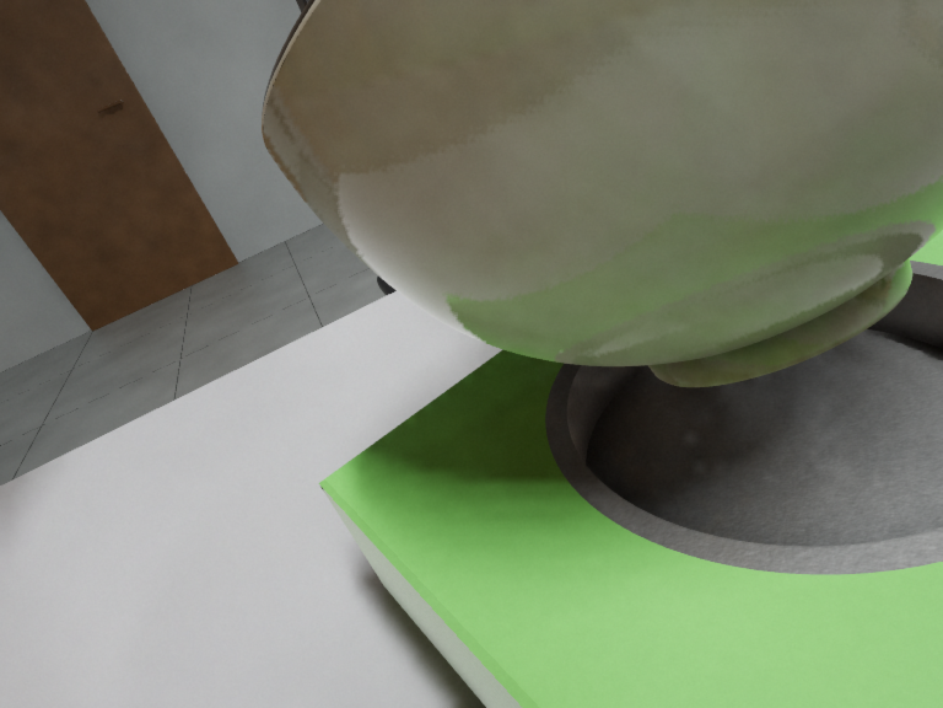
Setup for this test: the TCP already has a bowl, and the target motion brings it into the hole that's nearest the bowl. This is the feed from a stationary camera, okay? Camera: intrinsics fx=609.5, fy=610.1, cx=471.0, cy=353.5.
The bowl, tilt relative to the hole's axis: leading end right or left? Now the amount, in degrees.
right, 16°
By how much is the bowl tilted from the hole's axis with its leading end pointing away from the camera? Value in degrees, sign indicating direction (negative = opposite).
-14
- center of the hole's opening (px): (776, 371)
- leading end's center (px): (771, 325)
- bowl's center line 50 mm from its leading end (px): (636, 46)
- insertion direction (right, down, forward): [0.33, 0.81, 0.48]
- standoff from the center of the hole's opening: 9.7 mm
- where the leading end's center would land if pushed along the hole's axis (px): (776, 371)
